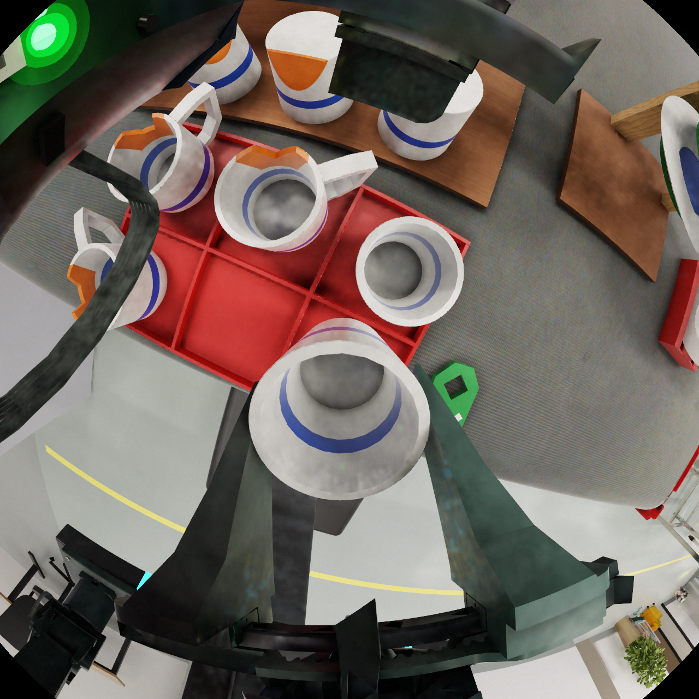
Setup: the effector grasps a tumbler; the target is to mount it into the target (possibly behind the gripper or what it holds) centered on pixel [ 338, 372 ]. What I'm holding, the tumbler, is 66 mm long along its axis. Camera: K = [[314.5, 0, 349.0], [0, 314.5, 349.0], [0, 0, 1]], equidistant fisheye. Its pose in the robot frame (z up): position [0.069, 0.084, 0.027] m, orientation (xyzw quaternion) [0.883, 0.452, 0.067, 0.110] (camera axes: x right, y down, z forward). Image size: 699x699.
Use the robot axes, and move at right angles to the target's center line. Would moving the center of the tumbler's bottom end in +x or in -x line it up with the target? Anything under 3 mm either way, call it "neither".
+x

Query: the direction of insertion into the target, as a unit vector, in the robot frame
[0.00, 0.00, -1.00]

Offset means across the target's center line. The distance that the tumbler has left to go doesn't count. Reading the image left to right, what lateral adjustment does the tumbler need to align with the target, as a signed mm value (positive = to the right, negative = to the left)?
-1.9 mm

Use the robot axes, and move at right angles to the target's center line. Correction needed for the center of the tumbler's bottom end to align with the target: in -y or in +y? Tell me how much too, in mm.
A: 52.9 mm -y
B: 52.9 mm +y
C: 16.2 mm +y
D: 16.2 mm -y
D

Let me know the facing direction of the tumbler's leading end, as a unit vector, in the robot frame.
[0.01, 0.01, -1.00]

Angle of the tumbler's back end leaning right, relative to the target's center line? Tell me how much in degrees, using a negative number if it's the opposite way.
-1

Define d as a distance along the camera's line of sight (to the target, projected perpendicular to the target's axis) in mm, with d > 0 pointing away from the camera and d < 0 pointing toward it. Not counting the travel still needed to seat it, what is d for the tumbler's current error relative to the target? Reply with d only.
-24.0

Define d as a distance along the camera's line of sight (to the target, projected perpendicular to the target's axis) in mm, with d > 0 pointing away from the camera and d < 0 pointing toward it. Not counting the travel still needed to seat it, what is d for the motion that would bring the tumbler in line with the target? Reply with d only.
24.0

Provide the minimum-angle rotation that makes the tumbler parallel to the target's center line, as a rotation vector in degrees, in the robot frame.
[0, 1, 0]

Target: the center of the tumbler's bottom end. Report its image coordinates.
(342, 363)

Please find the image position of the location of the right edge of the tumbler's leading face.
(388, 364)

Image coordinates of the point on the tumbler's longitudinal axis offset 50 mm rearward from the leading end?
(340, 407)

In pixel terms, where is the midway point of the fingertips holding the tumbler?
(337, 381)

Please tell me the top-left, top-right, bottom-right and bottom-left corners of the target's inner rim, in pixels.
(310, 297), (413, 346), (363, 436), (267, 395)

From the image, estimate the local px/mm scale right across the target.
1.5

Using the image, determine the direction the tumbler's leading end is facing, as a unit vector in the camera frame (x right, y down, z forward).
[-0.01, -0.25, 0.97]

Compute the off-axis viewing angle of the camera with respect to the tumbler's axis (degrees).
17 degrees

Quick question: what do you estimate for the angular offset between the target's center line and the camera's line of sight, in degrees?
19 degrees

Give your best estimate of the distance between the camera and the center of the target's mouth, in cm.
21.2 cm

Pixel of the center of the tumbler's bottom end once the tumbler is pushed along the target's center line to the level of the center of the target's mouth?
(342, 337)

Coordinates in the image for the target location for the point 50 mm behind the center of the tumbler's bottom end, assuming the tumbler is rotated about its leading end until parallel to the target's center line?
(342, 408)
